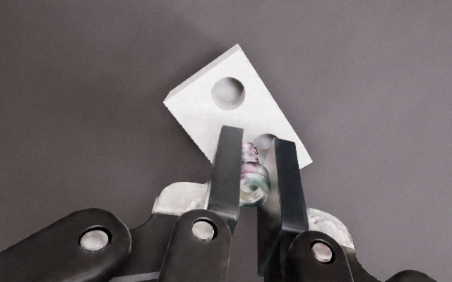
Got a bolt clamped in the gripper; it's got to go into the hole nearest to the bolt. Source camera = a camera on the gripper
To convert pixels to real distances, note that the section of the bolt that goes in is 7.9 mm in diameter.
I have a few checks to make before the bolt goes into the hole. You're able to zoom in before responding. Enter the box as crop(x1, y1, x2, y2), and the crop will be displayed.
crop(190, 100, 300, 210)
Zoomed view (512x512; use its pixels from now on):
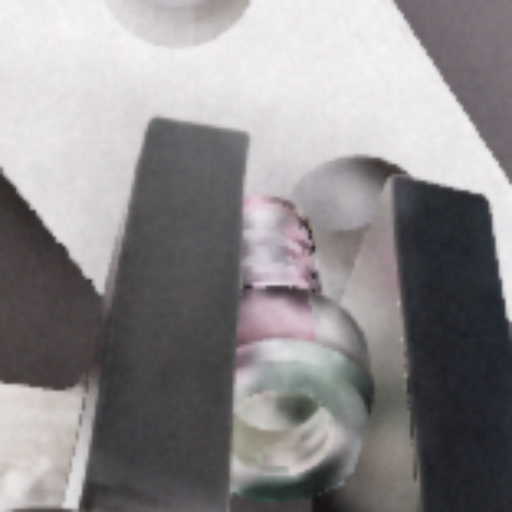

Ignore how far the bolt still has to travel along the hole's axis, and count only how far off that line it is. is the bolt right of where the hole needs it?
no

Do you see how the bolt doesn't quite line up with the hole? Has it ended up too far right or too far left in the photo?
It's ended up too far left.

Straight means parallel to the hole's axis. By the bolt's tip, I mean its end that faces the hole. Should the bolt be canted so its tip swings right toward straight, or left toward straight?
Left

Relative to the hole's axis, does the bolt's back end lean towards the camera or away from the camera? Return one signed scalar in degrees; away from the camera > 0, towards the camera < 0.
+4.5

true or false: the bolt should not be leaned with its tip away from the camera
false
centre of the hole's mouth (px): (354, 223)
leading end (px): (261, 240)
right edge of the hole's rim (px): (428, 208)
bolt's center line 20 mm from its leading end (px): (277, 398)
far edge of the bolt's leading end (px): (271, 282)
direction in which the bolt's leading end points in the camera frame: [0.01, -0.48, 0.88]
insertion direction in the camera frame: [0.00, -0.40, 0.91]
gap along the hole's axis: 1.0 mm
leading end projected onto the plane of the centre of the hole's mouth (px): (260, 234)
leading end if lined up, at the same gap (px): (356, 229)
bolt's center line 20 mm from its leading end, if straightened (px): (281, 376)
